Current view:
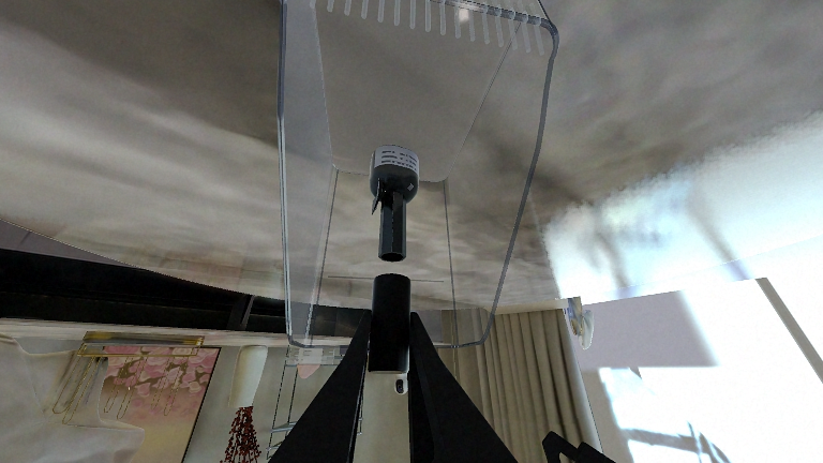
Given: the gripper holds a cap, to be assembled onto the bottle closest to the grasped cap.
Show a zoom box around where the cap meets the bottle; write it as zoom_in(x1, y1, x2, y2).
zoom_in(290, 250, 460, 420)
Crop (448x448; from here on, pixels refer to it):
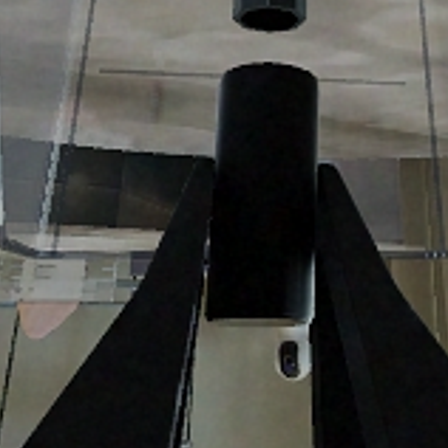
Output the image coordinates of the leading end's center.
(269,82)
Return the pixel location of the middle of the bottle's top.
(269,19)
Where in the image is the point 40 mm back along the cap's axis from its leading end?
(259,297)
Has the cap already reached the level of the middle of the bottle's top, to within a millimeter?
no
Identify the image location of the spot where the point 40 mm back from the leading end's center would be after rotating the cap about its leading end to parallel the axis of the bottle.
(264,298)
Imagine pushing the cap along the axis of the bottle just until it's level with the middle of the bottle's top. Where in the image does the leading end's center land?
(270,19)
